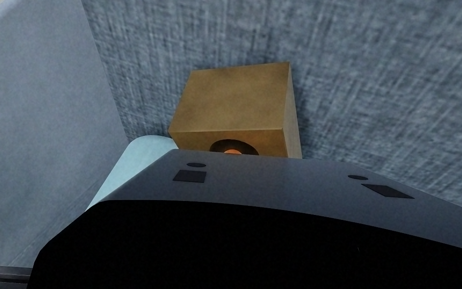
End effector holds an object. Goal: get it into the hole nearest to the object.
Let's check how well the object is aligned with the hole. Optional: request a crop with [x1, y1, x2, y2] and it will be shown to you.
[210, 100, 310, 200]
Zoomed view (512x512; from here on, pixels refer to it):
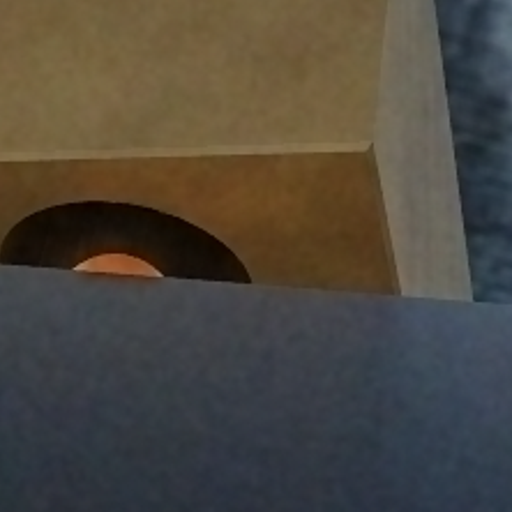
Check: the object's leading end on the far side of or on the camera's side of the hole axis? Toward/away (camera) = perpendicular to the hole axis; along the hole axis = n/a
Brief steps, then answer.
Leading end at (120, 264), hole at (125, 282)
Gap along the axis ≈ 1.1 mm
Pushed straight in, it lands at (122, 253)
Its miss has a component of 28.2 px towards the camera
Scale that way ≈ 6.95 px/mm
Offset = 28.2 / 6.95 = 4.1 mm
=> Camera's side
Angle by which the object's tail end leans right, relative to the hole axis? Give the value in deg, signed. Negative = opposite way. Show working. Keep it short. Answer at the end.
Leading end at (120, 264)
10 mm back along its center line: (108, 368)
If it were straight, that would be at (97, 367)
The difference has a component of 10.9 px right
At about 12.99 px/mm, that's 10.9 / 12.99 = 0.8 mm
Its tail end leans asin(0.8 / 10) = 5° that way, so its leading end points left
=> +5
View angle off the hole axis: 56 degrees
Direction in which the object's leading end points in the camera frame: [0.09, -0.79, 0.61]
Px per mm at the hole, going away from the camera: 6.8
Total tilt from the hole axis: 5 degrees
